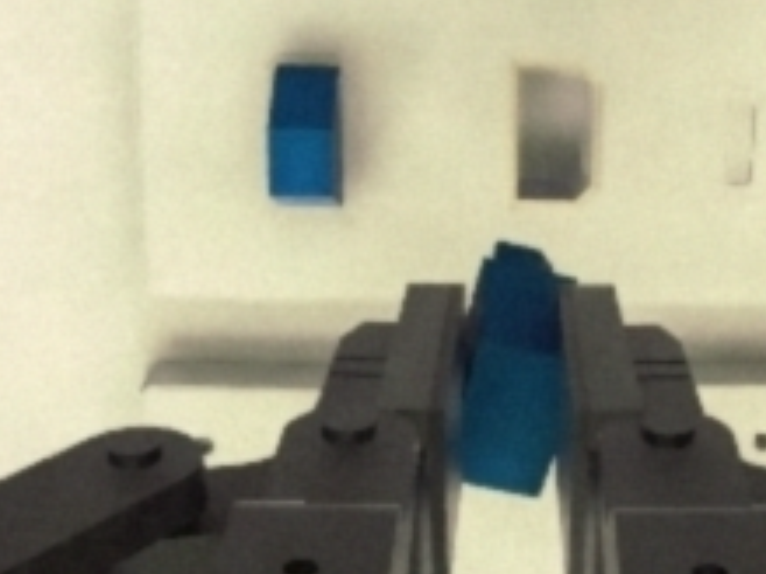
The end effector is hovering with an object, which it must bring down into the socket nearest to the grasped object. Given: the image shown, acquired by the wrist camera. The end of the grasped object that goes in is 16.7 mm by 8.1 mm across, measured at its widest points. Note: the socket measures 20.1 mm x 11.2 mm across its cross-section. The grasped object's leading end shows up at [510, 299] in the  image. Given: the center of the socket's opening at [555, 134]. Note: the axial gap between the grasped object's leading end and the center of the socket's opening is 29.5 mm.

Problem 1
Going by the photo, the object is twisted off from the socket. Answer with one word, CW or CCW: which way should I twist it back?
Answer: CCW
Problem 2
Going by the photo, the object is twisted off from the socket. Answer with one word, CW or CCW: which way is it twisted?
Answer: CW
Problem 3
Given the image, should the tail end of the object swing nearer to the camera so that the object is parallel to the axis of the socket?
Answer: Yes
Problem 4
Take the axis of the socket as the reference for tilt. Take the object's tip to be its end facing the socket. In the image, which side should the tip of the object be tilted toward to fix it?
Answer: Left
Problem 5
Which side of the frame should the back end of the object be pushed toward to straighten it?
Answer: Right
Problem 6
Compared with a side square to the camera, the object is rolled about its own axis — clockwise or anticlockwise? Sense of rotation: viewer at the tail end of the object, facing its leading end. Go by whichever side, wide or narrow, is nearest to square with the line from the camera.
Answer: Clockwise
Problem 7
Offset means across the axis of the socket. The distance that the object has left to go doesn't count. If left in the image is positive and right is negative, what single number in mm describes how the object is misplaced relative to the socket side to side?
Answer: +12.1 mm
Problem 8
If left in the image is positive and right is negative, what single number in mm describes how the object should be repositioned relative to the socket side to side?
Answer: -12.1 mm
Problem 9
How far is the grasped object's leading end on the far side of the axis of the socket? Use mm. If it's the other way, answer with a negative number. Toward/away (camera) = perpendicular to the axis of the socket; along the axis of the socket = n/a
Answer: 12.1
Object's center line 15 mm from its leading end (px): [510, 367]
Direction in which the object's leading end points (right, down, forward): [0.01, -0.45, 0.89]
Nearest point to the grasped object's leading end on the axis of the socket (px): [577, 187]
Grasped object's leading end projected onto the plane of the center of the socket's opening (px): [498, 231]
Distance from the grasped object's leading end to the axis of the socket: 17.1 mm
